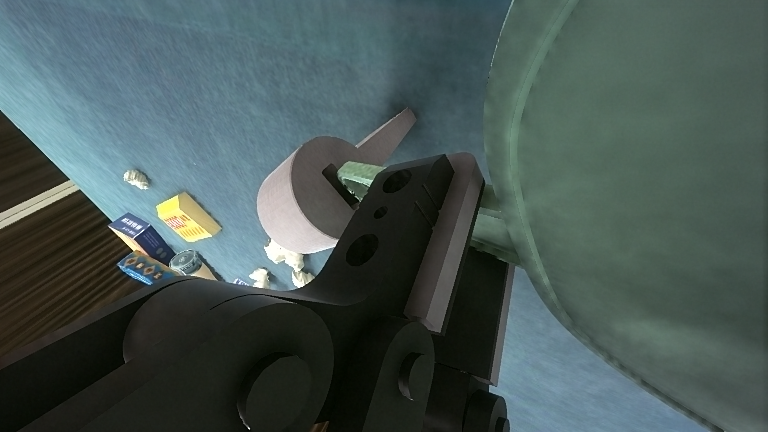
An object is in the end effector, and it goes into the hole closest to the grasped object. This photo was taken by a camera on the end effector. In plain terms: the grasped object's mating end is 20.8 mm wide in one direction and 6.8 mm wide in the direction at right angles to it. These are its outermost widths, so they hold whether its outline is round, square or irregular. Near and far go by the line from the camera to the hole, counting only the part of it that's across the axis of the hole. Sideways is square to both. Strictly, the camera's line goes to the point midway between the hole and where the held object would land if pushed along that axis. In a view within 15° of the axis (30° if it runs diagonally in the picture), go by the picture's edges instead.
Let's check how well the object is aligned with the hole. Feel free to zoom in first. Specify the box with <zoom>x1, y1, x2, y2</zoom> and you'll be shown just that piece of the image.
<zoom>310, 130, 420, 240</zoom>
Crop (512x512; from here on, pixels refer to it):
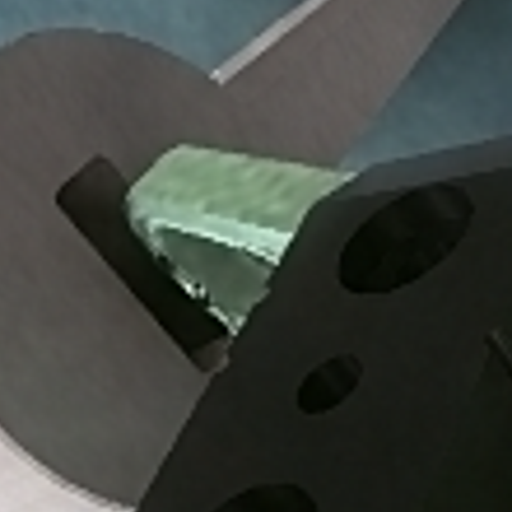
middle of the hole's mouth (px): (153, 265)
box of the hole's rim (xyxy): [49, 150, 247, 378]
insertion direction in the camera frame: [-0.66, 0.24, 0.71]
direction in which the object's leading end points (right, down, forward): [-0.59, -0.24, 0.77]
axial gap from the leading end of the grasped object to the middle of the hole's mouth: 3.7 mm
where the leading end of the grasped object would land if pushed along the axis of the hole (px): (154, 250)
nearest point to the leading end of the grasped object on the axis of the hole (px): (176, 252)
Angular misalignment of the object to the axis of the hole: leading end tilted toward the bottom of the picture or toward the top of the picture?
up
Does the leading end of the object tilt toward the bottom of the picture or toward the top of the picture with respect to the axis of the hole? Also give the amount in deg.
up, 21 deg
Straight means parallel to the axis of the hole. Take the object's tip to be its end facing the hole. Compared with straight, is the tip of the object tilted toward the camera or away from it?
The tip is tilted 19° away from the camera.
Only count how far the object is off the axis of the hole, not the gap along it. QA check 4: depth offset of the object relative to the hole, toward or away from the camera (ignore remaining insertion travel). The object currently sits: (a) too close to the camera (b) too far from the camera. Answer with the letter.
b
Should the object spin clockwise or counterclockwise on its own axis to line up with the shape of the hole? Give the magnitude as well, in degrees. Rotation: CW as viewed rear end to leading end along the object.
clockwise, 9 deg
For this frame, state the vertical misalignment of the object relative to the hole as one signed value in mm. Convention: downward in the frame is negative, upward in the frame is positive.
+1.2 mm
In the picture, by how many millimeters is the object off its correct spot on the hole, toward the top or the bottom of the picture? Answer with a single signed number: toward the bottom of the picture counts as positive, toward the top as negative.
-1.2 mm
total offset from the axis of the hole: 1.6 mm
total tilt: 28 deg
